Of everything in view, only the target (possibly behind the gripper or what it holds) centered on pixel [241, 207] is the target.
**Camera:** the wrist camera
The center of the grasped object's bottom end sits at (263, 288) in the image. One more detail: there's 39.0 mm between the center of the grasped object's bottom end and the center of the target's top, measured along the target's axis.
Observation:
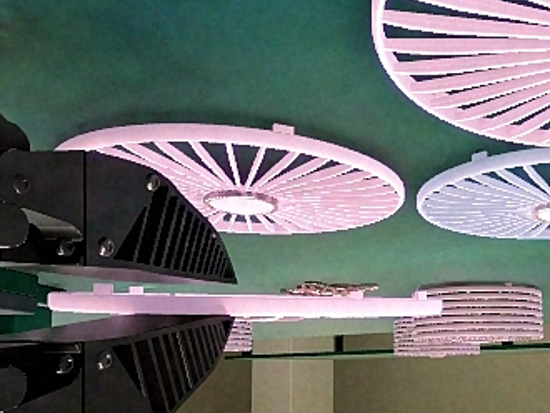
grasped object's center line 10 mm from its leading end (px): (262, 313)
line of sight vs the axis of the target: 76°
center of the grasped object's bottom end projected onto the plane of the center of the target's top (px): (264, 192)
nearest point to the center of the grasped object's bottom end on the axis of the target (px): (239, 295)

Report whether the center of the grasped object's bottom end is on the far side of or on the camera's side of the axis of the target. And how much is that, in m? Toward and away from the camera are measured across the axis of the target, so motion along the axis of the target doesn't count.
Hard to tell from this view: somewhere between 0.0370 m to the camera's side and 0.0240 m to the camera's side. I'd look again from closer, or from another side.

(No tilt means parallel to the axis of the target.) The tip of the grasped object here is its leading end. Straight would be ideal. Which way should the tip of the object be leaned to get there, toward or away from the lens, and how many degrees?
Away from the lens, 7°

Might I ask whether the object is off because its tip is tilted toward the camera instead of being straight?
Yes

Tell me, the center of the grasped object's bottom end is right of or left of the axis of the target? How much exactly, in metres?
right, 0.0091 m

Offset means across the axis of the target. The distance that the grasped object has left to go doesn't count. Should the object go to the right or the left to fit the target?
It should go to the left.
